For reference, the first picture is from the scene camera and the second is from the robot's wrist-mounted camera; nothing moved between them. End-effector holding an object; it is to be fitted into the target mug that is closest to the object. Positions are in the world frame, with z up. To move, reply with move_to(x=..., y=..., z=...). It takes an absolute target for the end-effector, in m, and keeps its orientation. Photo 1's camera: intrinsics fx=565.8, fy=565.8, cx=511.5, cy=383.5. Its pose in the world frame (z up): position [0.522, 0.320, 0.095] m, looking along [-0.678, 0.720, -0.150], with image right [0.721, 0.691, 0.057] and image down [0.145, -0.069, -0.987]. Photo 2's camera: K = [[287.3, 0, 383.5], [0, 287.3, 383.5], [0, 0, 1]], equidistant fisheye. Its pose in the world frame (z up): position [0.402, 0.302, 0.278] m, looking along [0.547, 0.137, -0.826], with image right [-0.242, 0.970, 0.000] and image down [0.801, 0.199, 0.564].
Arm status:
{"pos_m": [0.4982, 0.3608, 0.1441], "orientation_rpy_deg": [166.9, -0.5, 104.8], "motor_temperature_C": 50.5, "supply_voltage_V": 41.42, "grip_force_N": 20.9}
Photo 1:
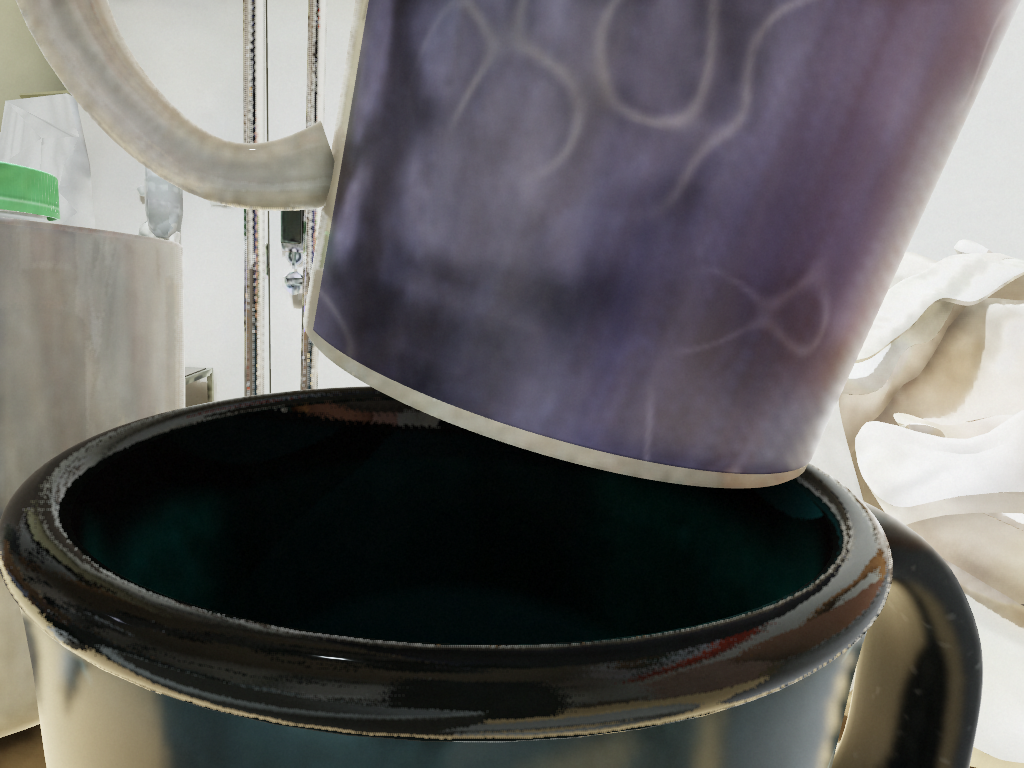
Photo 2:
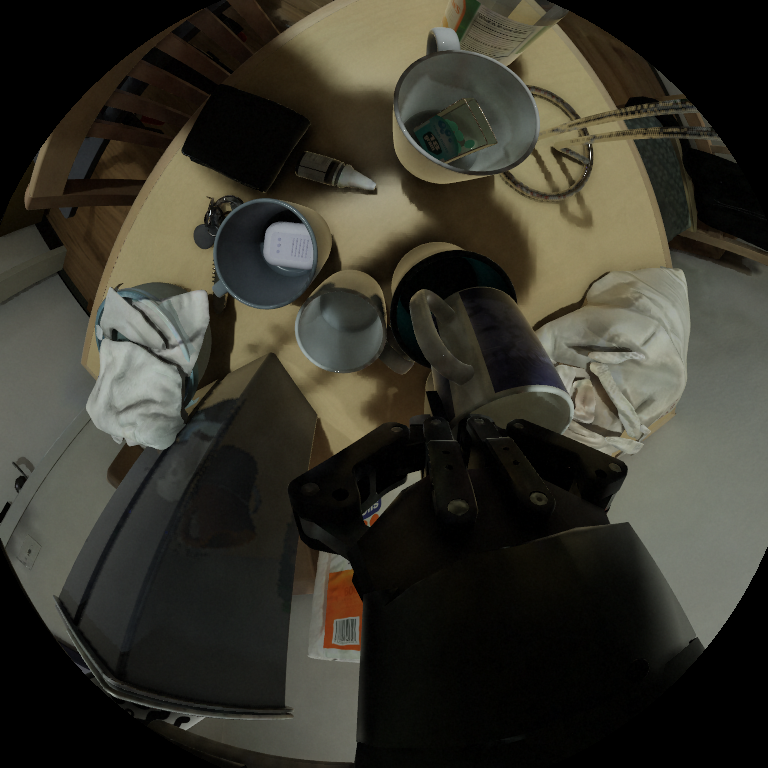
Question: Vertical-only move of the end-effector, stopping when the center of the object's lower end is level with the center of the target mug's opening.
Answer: move_to(x=0.4982, y=0.3608, z=0.1335)
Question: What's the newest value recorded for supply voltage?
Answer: 41.42 V
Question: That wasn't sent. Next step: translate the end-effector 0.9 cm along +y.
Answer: move_to(x=0.4982, y=0.3698, z=0.1441)
